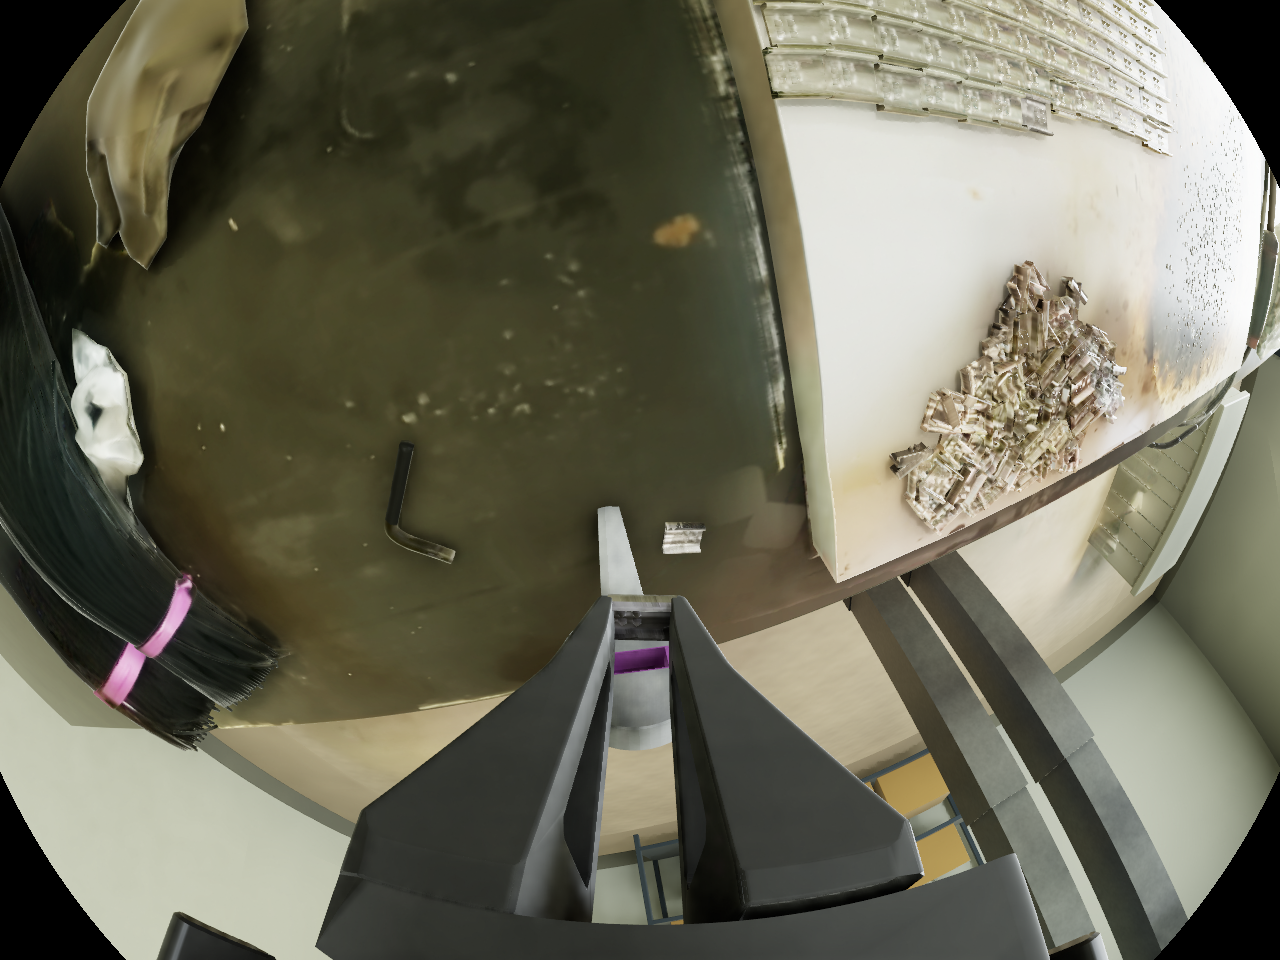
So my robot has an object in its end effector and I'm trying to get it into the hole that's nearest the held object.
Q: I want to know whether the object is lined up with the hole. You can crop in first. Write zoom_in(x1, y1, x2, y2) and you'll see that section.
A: zoom_in(530, 540, 720, 730)
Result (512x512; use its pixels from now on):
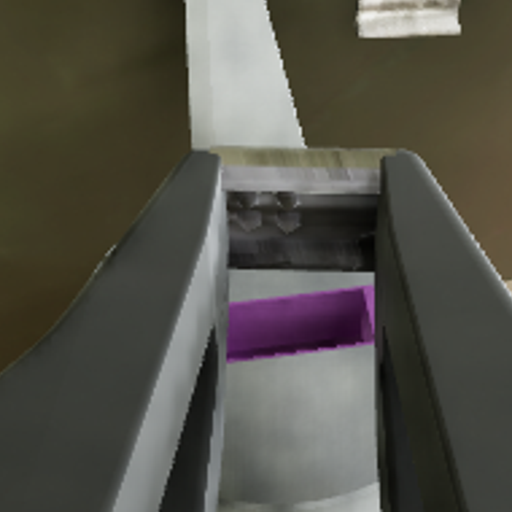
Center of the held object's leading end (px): (302, 256)
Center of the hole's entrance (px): (277, 326)
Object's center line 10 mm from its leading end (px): (301, 189)
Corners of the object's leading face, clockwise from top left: (218, 235), (388, 239), (389, 276), (215, 272)
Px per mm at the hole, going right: 10.5
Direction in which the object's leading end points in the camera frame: [0.01, 0.79, 0.61]
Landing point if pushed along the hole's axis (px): (305, 333)
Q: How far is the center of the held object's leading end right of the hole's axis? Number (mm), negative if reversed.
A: +2.5
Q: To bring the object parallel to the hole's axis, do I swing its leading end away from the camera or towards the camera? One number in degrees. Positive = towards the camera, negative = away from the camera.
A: +4.6
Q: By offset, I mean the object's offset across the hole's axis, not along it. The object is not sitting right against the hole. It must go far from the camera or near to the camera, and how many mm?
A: Far from the camera, by 0.9 mm.
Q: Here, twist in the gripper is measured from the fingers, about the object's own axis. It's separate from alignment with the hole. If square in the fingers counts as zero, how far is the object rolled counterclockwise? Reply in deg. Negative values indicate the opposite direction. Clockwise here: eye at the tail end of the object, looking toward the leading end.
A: -1.1
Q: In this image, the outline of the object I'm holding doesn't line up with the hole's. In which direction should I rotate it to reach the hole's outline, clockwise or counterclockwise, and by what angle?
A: Counterclockwise, 10.3°.
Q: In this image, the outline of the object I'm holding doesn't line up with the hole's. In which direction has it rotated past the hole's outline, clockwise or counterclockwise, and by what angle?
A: Clockwise, 10.3°.
